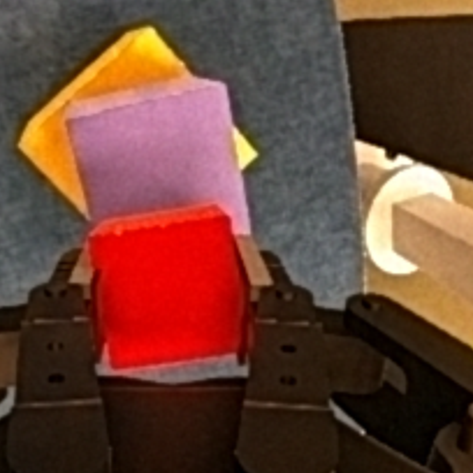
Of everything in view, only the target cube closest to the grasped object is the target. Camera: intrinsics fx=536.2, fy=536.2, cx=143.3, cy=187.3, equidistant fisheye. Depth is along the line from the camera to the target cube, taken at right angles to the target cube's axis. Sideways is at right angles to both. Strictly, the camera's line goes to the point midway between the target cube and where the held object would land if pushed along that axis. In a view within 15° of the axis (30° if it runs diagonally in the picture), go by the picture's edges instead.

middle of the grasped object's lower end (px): [169, 268]
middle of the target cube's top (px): [163, 179]
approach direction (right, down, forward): [-0.15, -0.25, 0.96]
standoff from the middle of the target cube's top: 10 mm
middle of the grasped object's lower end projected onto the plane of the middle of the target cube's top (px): [163, 256]
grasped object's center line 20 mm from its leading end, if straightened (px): [183, 296]

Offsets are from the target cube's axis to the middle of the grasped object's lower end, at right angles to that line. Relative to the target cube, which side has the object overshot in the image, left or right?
Left

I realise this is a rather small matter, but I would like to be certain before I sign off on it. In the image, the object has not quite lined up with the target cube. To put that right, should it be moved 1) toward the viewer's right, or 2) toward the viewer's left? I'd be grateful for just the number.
1

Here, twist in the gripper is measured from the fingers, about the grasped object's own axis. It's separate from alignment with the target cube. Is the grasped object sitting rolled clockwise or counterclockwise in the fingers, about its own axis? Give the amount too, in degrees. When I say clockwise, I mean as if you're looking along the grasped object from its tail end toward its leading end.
9° counterclockwise

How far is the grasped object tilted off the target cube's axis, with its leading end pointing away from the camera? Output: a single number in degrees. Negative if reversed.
+16

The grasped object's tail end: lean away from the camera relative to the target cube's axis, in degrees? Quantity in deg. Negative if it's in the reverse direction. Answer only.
-16

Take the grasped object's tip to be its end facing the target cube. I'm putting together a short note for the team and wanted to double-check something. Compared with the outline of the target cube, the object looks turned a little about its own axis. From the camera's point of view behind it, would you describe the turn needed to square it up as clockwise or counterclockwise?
Counterclockwise

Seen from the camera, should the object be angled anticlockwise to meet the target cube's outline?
Yes

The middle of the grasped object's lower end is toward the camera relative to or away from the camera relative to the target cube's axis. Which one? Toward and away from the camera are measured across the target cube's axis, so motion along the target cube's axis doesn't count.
away

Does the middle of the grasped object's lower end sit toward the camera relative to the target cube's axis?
no
